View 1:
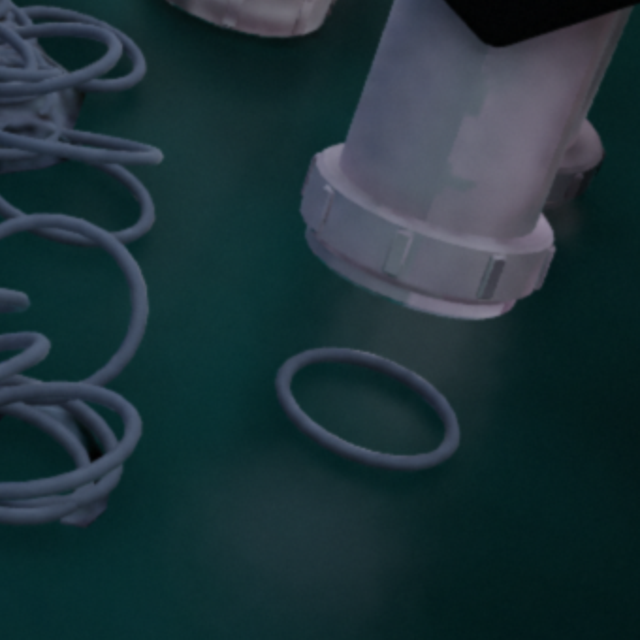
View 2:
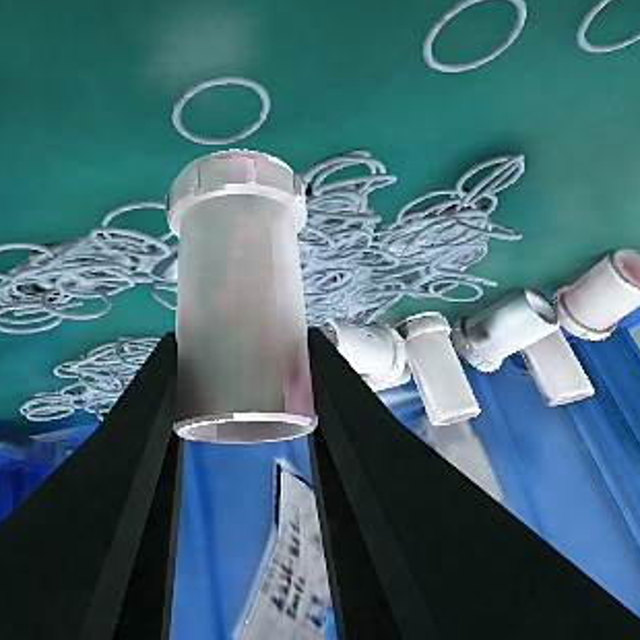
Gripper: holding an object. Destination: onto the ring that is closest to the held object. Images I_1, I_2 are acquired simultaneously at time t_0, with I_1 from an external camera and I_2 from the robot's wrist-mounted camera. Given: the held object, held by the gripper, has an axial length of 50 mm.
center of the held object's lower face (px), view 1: (408, 270)
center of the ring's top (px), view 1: (370, 402)
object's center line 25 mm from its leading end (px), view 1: (478, 80)
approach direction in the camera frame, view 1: [-0.27, 0.79, 0.55]
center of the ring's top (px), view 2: (222, 114)
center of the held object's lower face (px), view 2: (235, 182)
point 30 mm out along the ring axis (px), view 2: (247, 220)
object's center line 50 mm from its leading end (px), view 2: (245, 429)
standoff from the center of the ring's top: 19.1 mm
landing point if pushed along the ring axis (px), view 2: (221, 119)
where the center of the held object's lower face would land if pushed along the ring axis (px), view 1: (357, 396)
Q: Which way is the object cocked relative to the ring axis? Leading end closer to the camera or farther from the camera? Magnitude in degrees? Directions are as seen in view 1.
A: closer, 9 degrees
